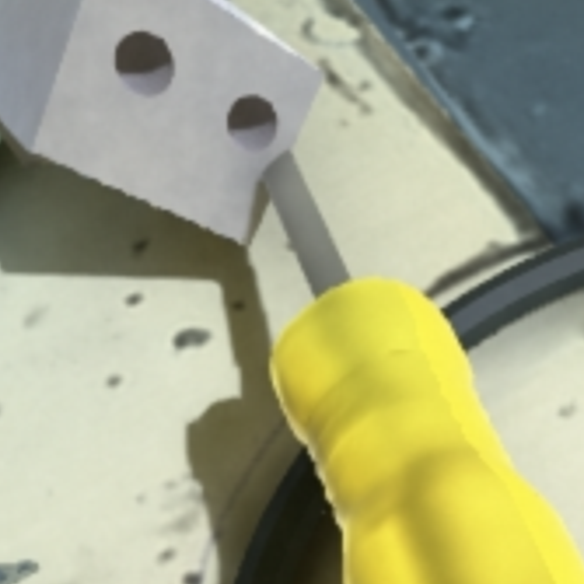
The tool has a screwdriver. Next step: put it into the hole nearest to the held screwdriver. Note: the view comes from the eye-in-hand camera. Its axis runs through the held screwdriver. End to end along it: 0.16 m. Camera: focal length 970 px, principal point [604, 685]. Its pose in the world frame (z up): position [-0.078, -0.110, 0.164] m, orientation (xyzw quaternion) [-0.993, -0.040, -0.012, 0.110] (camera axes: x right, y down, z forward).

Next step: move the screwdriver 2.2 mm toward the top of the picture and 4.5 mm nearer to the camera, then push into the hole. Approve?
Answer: Not yet. Swing the screwdriver's back end 15° toward the top of the picture and 3° further from the camera, pivoting on its leading end. Then make that move, and guide it straight in.
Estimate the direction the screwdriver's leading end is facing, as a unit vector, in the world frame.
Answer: [-0.47, 0.85, -0.25]
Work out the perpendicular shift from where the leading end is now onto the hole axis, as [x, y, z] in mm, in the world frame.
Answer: [-0.9, 1.3, 4.8]
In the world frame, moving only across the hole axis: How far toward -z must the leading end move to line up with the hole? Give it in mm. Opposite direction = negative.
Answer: -4.8
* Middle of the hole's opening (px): [252, 124]
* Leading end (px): [275, 161]
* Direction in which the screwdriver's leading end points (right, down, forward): [-0.41, -0.81, 0.42]
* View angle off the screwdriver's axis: 33°
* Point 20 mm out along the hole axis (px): [314, 177]
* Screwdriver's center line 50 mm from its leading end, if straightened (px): [445, 310]
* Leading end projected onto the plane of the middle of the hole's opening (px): [266, 154]
